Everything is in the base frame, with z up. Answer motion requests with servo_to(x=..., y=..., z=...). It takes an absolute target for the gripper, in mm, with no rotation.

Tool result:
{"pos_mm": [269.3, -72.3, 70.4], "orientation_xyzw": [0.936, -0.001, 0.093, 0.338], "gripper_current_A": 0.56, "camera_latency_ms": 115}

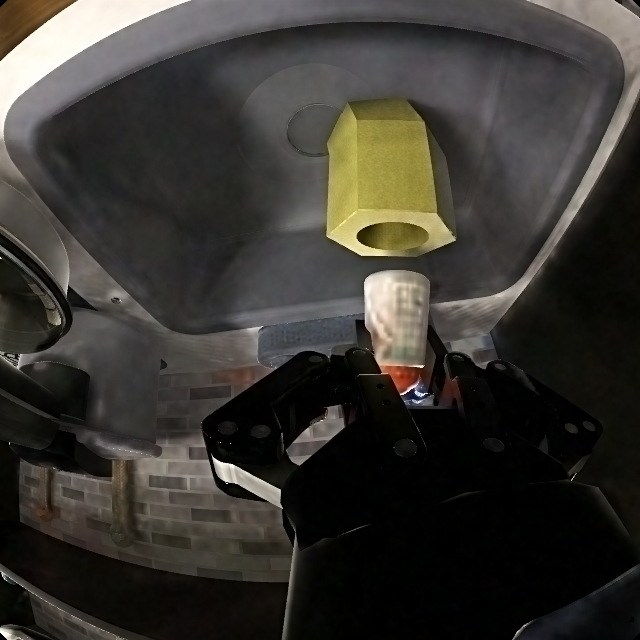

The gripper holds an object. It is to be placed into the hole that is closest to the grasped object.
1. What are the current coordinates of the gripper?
[269.3, -72.3, 70.4]
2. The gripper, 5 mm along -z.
servo_to(x=269.3, y=-72.3, z=65.4)
